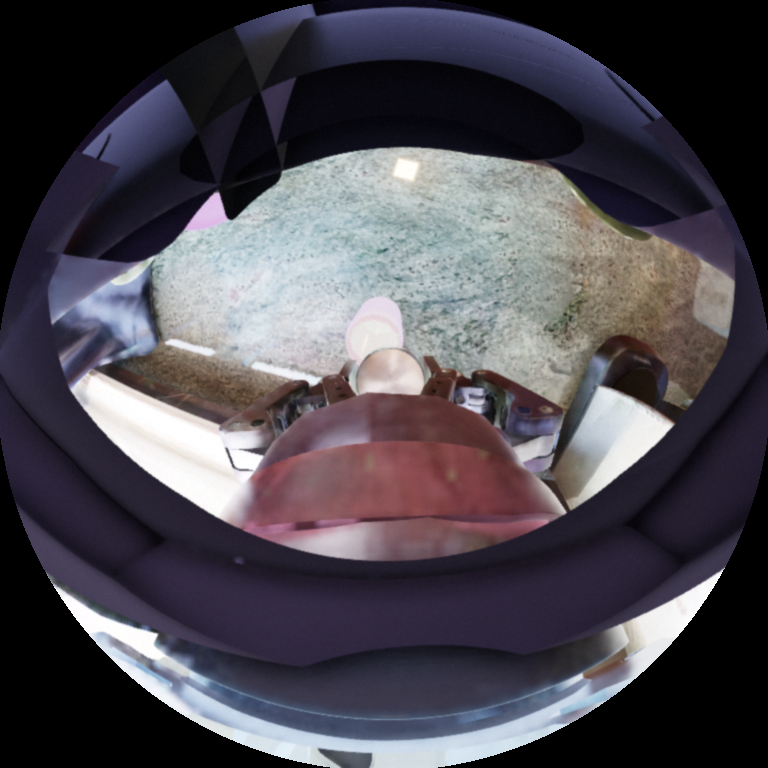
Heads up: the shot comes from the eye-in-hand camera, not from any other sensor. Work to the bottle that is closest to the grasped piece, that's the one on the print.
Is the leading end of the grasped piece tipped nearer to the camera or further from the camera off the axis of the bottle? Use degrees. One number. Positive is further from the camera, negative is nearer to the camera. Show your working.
If it were straight, the grasped piece would be seen about 26° from end-on
It's seen about 11° from end-on
Its back end leans 26 - 11 = 15° nearer to the camera, so its leading end points further from the camera
So: 15

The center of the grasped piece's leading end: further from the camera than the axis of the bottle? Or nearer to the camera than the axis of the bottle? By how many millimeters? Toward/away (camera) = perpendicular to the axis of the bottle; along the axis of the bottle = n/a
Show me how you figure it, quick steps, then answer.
Leading end at (390, 378), bottle at (373, 345)
Gap along the axis ≈ 12.7 mm
Pushed straight on, it lands at (391, 370)
Its miss has a component of 23.5 px further from the camera
Scale that way ≈ 1.31 px/mm
Offset = 23.5 / 1.31 = 17.9 mm
So: 17.9 mm further
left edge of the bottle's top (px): (345, 342)
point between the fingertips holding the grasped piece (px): (390, 370)
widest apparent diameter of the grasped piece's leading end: 65 px
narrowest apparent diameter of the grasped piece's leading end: 64 px
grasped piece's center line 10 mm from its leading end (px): (390, 381)
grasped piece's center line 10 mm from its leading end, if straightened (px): (390, 385)
